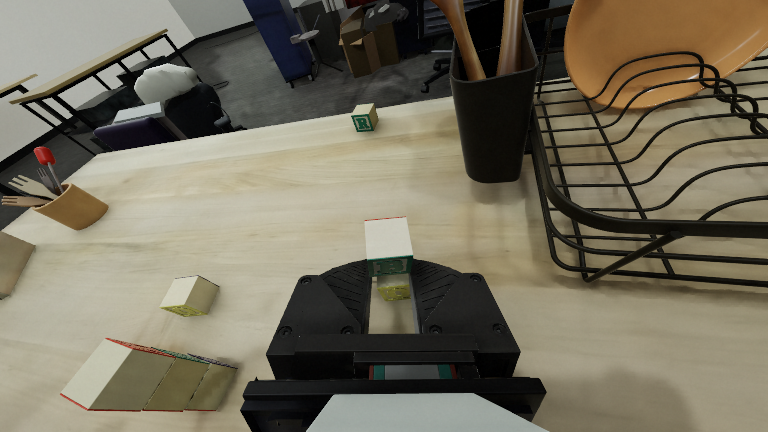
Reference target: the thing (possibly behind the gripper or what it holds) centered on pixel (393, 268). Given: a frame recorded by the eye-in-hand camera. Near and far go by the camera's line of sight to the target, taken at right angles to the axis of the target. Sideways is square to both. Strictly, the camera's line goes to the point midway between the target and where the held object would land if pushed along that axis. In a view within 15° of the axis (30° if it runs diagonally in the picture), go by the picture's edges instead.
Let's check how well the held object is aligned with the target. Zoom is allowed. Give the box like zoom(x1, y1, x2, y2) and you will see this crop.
zoom(350, 210, 450, 310)
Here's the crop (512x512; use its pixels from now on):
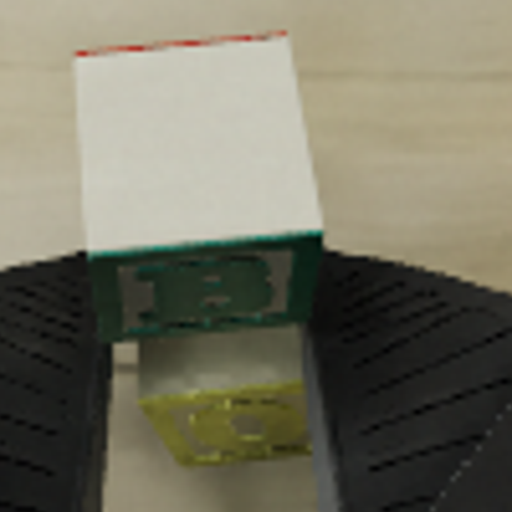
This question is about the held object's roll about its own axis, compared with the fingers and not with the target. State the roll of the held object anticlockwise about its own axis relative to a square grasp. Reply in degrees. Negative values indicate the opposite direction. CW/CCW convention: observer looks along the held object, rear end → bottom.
5
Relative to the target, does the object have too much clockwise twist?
No.
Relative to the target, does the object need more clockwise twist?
Yes.
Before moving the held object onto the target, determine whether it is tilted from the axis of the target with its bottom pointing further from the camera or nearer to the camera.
further
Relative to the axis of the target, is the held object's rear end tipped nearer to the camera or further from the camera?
nearer
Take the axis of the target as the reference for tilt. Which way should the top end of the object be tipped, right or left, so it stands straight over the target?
It should be tipped left.
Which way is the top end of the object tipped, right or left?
It's tipped right.
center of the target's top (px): (224, 301)
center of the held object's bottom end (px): (194, 236)
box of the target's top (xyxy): [134, 205, 325, 403]
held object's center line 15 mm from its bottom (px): (193, 189)
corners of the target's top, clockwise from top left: (135, 230), (309, 205), (325, 381), (134, 403)
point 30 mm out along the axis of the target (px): (180, 205)
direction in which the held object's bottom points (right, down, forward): [0.02, 0.56, 0.83]
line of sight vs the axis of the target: 29 degrees
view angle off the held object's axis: 25 degrees
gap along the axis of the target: 20.3 mm
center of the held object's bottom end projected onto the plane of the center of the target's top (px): (223, 299)
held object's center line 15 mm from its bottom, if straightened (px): (169, 183)
